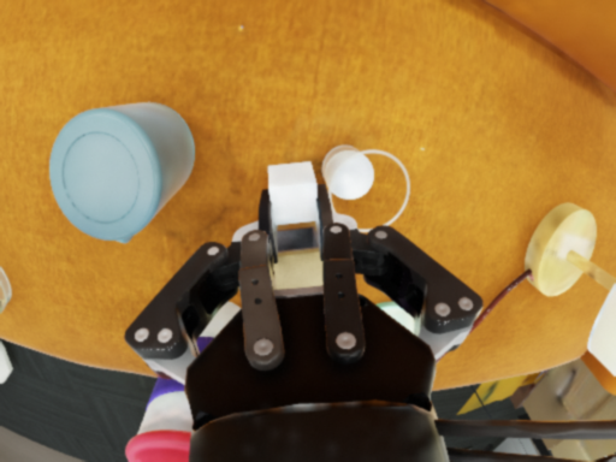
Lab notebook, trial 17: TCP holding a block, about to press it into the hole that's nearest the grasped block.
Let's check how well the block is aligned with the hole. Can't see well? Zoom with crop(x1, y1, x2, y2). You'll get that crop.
crop(210, 140, 350, 280)
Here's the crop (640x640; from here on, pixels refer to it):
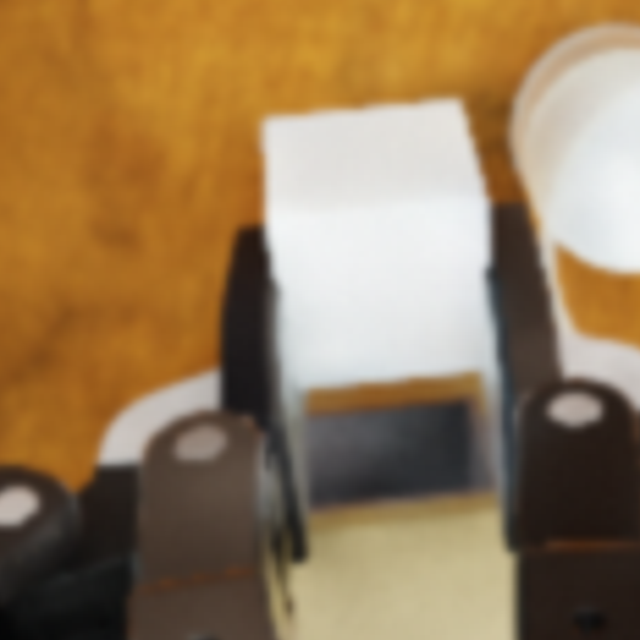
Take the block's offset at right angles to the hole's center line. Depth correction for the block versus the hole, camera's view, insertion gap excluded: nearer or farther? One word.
farther
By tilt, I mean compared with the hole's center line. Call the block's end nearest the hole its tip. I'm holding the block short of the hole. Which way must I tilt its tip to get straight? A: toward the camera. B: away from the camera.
A
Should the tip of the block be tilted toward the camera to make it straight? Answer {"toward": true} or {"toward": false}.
{"toward": true}
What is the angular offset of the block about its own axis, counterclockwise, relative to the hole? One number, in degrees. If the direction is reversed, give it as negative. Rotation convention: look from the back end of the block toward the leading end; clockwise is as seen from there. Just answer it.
-1
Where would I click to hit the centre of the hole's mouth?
[382, 451]
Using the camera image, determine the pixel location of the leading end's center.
[383, 322]
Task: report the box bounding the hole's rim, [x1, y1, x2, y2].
[283, 400, 493, 510]
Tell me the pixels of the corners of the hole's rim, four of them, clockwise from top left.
[283, 420], [465, 400], [493, 487], [288, 510]
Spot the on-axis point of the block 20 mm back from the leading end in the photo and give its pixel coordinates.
[371, 186]
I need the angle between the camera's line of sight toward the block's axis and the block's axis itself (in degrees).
54°
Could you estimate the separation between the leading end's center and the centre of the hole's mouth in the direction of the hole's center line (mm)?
20 mm
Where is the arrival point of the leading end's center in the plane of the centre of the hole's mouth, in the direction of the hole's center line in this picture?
[395, 463]
